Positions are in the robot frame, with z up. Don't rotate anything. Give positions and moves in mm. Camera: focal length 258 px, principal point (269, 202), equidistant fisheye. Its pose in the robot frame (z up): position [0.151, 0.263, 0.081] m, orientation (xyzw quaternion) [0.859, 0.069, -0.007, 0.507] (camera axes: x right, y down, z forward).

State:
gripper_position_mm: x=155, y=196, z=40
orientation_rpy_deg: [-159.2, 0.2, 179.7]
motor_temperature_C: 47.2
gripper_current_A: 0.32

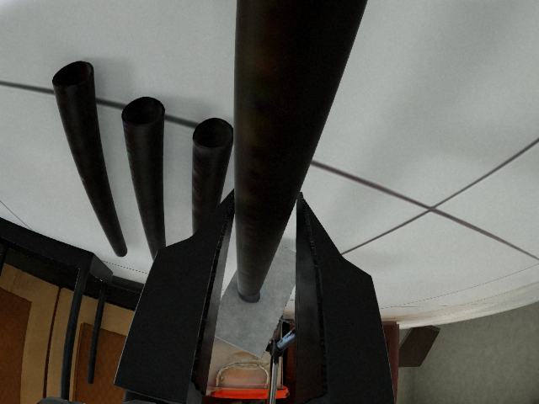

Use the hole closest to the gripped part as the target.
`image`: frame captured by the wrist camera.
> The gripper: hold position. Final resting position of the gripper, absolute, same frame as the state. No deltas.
x=155, y=196, z=40
